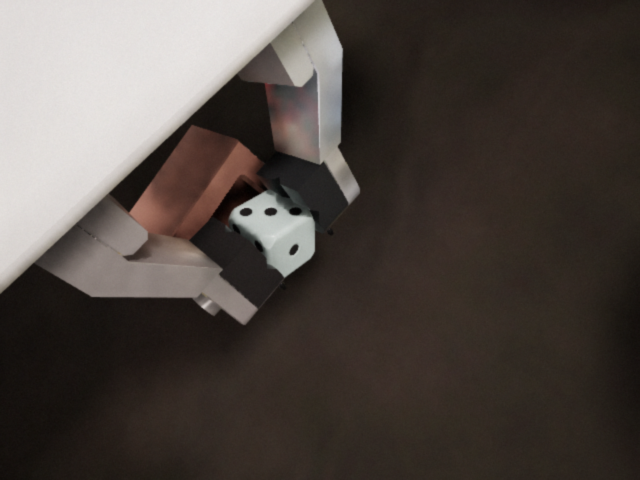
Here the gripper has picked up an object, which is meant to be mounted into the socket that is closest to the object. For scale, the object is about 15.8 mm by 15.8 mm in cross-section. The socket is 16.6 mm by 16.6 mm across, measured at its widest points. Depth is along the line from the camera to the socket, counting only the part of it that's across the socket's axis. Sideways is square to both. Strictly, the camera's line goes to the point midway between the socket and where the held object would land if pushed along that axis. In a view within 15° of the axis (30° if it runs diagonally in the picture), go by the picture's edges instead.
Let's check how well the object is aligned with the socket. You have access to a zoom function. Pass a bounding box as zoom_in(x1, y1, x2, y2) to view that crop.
zoom_in(190, 120, 330, 260)
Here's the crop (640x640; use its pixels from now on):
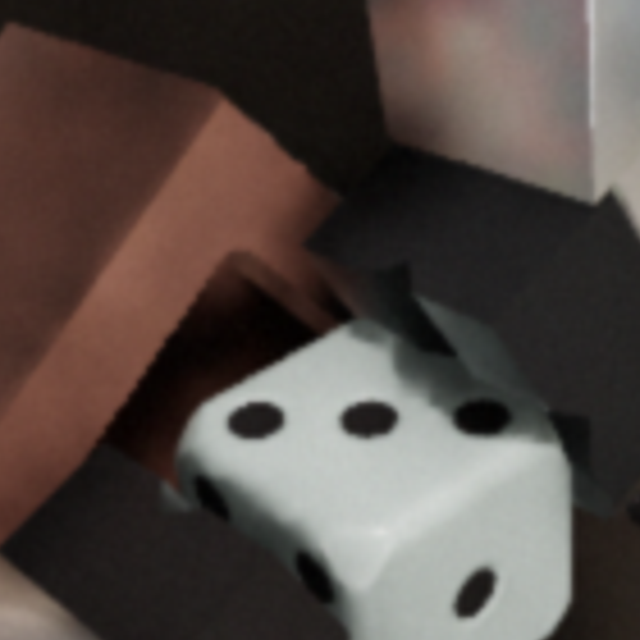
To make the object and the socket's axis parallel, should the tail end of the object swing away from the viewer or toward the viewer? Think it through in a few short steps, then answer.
If it were straight, the object would be seen about 37° from end-on
It's seen about 50° from end-on
Its tail end leans 50 - 37 = 13° away from the viewer, so its leading end points toward the viewer
=> Toward
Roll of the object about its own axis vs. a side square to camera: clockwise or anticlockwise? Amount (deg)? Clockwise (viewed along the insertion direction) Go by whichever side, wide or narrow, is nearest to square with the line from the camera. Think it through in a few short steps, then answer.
Across its leading end, its midline runs from (178, 528) to (392, 401)
Square to the camera, that would run from (209, 574) to (369, 351)
So it's rolled about 34° clockwise
=> Clockwise, 34°
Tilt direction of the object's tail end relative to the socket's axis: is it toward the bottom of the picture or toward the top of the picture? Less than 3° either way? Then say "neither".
Down
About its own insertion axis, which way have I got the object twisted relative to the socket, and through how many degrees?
Clockwise, through 33 degrees.
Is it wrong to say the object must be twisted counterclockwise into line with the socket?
No
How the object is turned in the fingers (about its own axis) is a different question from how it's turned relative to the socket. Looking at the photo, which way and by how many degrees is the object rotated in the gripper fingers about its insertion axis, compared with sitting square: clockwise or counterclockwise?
clockwise, 23°
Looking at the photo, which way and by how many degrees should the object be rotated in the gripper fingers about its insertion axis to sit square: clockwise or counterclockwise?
counterclockwise, 23°
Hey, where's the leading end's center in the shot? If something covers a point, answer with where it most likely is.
(289, 462)
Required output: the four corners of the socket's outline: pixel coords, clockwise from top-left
(236, 239), (416, 385), (269, 604), (69, 481)
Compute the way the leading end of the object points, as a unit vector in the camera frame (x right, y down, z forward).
[-0.72, -0.47, 0.50]
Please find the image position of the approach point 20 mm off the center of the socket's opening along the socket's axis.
(449, 541)
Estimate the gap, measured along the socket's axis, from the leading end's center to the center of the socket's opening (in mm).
5.0 mm
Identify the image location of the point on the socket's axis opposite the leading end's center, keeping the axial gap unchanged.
(297, 455)
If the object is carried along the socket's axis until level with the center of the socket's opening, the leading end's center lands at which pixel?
(246, 437)
